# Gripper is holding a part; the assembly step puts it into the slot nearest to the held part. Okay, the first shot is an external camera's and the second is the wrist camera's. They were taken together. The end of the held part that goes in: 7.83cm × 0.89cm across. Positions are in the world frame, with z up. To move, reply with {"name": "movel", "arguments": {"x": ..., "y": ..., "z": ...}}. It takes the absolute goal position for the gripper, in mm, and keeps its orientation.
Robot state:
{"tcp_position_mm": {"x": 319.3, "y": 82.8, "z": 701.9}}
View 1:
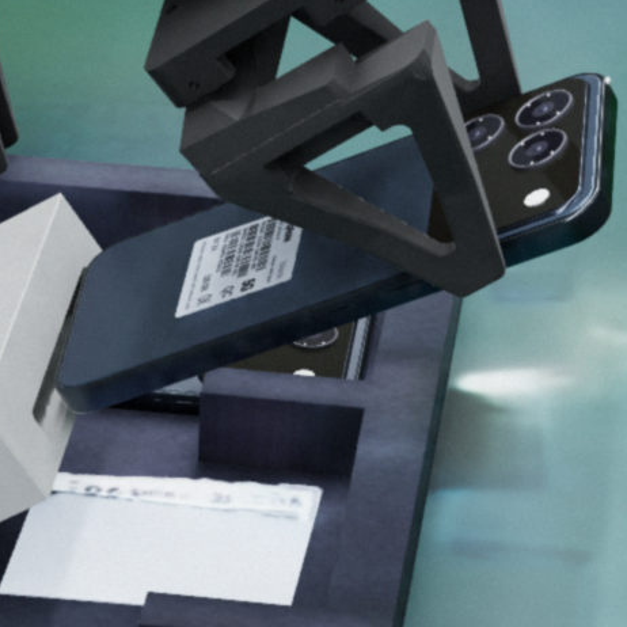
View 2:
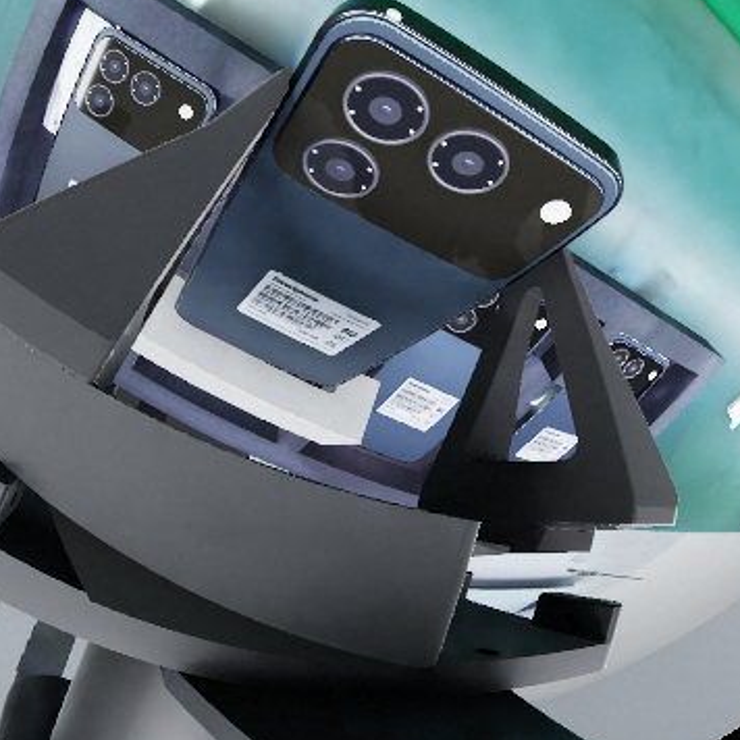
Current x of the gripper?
319.3
